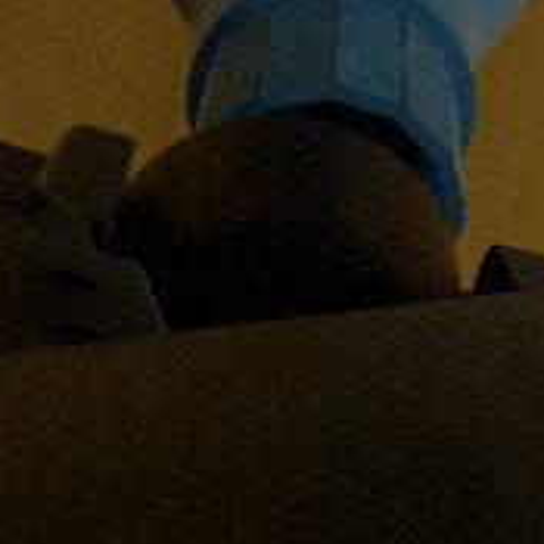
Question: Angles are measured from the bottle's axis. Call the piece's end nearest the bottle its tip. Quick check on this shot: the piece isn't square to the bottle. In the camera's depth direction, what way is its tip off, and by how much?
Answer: Away from the camera, 6°
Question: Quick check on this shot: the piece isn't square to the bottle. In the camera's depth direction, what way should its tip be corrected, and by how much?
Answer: Toward the camera, 6°
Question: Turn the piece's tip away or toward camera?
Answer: toward
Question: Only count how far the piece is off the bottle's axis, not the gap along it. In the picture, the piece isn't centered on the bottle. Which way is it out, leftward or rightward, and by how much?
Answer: Leftward, 4.1 mm
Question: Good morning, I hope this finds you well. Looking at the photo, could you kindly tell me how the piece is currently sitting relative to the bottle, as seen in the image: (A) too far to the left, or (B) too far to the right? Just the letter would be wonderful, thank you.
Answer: A
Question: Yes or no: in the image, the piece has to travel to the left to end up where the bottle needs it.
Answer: No
